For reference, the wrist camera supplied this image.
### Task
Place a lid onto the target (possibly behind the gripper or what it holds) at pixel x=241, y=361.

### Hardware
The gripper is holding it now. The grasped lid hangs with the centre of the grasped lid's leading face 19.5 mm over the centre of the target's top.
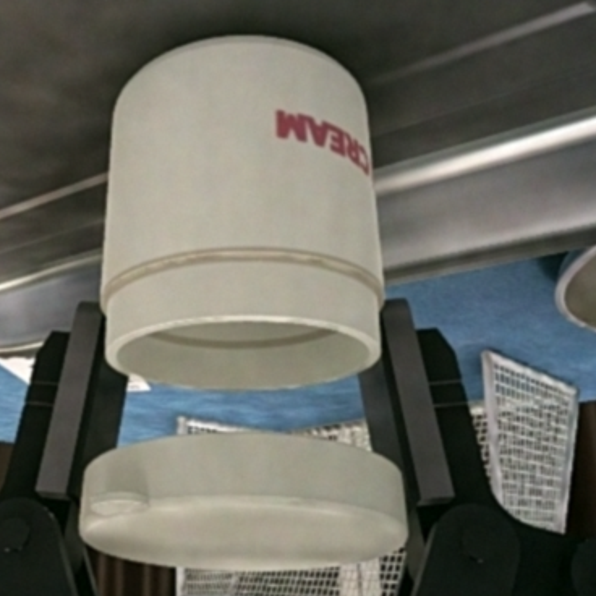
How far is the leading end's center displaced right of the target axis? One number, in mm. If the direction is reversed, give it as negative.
-0.3
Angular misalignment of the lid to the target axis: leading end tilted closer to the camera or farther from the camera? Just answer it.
Farther
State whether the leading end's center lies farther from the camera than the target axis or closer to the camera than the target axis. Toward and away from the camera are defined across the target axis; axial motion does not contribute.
Farther
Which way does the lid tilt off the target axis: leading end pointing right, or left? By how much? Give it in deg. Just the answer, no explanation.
Right, 1°
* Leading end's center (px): (240, 483)
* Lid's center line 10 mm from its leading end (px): (240, 543)
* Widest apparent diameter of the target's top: 276 px
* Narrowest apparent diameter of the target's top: 75 px
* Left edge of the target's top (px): (106, 363)
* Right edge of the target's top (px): (379, 359)
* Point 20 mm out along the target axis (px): (242, 482)
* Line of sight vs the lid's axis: 74°
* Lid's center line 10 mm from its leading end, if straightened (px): (241, 544)
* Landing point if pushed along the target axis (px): (239, 373)
